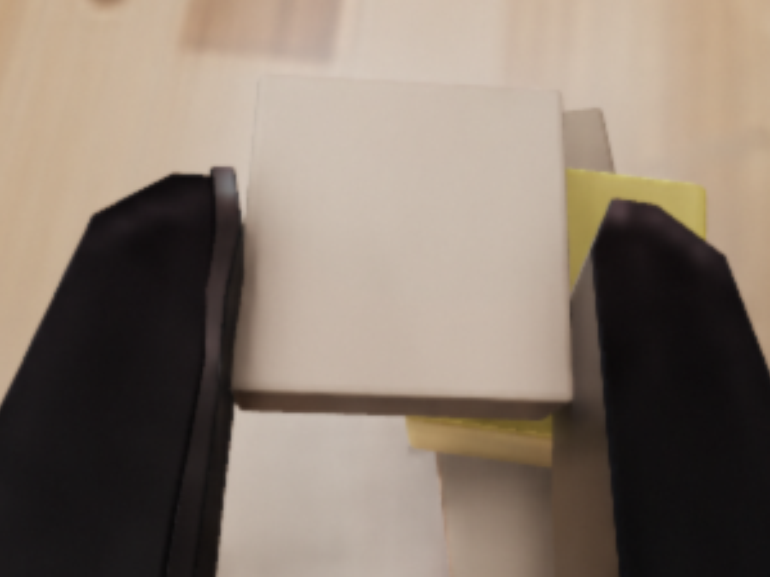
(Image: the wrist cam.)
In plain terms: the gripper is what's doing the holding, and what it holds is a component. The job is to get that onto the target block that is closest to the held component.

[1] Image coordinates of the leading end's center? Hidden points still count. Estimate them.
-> [397, 264]

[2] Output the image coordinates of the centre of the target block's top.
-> [562, 293]

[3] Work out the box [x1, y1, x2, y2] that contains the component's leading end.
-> [236, 122, 545, 421]

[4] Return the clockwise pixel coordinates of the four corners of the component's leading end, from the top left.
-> [262, 122], [537, 136], [545, 421], [236, 412]

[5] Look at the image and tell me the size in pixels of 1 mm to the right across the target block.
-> 9.8

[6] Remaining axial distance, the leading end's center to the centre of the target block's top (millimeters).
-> Unclear when looking along the axis: probably 0 to 11 mm. A look from the side would help.

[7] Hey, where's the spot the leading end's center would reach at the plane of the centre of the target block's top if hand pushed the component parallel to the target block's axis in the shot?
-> [397, 269]

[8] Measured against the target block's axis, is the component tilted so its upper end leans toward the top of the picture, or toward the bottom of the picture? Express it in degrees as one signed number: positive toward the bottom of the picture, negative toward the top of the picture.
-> 0.7

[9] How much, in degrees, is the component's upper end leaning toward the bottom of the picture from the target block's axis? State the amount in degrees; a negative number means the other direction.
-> 0.7

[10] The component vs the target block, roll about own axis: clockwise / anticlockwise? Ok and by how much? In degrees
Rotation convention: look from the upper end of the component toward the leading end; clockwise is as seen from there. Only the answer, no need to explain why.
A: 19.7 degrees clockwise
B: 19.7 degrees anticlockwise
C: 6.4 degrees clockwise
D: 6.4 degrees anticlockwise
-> D

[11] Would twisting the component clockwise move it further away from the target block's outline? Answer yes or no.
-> No

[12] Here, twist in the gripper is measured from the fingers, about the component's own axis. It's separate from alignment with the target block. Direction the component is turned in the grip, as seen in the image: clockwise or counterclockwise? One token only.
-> counterclockwise

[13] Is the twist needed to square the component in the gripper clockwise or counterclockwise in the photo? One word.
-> clockwise

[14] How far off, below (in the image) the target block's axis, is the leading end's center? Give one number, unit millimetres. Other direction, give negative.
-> -3

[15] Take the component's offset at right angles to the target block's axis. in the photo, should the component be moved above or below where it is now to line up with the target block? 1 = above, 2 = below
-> 2
